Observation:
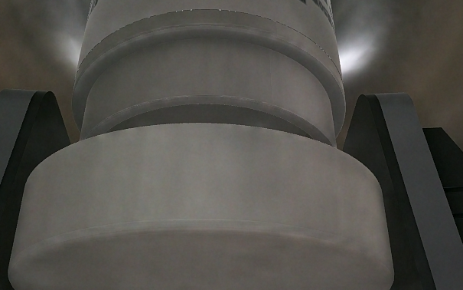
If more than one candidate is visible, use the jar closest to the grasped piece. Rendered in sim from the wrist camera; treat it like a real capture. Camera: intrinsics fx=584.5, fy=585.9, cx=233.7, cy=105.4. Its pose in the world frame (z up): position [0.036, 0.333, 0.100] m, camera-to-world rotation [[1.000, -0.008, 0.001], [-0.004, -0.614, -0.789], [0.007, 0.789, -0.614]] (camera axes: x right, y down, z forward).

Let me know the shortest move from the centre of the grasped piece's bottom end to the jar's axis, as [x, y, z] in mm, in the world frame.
[0.0, -6.1, 0.0]
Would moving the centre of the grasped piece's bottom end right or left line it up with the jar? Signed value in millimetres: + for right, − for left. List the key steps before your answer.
Leading end at (205, 210), jar at (208, 177)
Gap along the axis ≈ 9.2 mm
Pushed straight on, it lands at (206, 157)
Its miss has a component of 2.1 px left
Scale that way ≈ 6.22 px/mm
Offset = 2.1 / 6.22 = 0.3 mm
=> 0.3
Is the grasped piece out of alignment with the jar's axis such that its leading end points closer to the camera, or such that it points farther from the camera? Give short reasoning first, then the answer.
If it were straight, the grasped piece would be seen about 62° from end-on
It's seen about 68° from end-on
Its rear end leans 68 - 62 = 6° farther from the camera, so its leading end points closer to the camera
=> closer
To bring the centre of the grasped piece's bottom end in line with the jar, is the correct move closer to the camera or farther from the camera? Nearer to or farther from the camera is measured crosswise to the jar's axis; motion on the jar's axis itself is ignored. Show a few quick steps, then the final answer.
Leading end at (205, 210), jar at (208, 177)
Gap along the axis ≈ 9.2 mm
Pushed straight on, it lands at (206, 157)
Its miss has a component of 20.0 px closer to the camera
Scale that way ≈ 3.3 px/mm
Offset = 20.0 / 3.3 = 6.1 mm
=> farther
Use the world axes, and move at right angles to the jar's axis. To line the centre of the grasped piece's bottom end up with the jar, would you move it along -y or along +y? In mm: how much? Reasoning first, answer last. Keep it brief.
Move right ≈ 0.3 mm, along [1.00, -0.05, 0.00]
Move farther from the camera ≈ 6.1 mm, along [-0.05, -1.00, 0.00]
y: 0.3 × -0.05 + 6.1 × -1.0 = -6.1 mm
=> -y, 6.1 mm
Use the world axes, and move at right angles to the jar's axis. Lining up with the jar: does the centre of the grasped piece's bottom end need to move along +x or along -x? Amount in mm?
0.0 mm
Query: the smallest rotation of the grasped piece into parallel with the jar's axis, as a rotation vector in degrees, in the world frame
[-6, 0, 0]
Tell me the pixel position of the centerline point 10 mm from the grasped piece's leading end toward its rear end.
(203, 278)
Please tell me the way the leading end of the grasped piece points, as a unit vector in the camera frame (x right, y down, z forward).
[-0.01, -0.85, 0.53]
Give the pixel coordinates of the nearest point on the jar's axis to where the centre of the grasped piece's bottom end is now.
(207, 228)
